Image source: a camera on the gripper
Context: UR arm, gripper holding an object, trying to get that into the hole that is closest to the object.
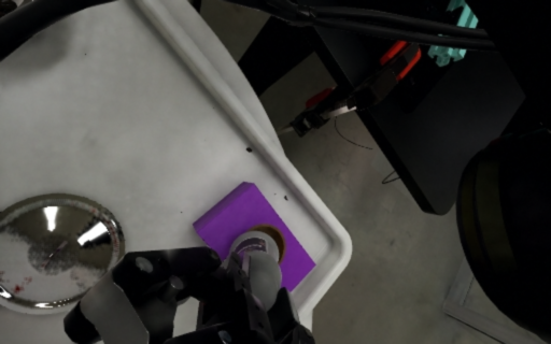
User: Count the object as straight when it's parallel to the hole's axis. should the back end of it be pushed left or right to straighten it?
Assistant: right
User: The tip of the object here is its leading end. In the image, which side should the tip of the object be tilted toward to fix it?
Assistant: Left
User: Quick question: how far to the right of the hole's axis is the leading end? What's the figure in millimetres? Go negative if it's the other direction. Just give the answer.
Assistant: -12.2
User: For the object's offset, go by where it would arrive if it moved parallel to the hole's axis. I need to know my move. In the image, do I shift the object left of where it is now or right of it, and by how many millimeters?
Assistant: Right of it, 12.2 mm
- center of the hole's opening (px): [262, 249]
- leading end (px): [254, 254]
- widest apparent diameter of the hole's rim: 49 px
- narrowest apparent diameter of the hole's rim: 42 px
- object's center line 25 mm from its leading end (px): [254, 266]
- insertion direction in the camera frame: [-0.40, -0.01, 0.92]
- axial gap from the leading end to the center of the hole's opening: 11.7 mm
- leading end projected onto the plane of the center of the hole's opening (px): [250, 251]
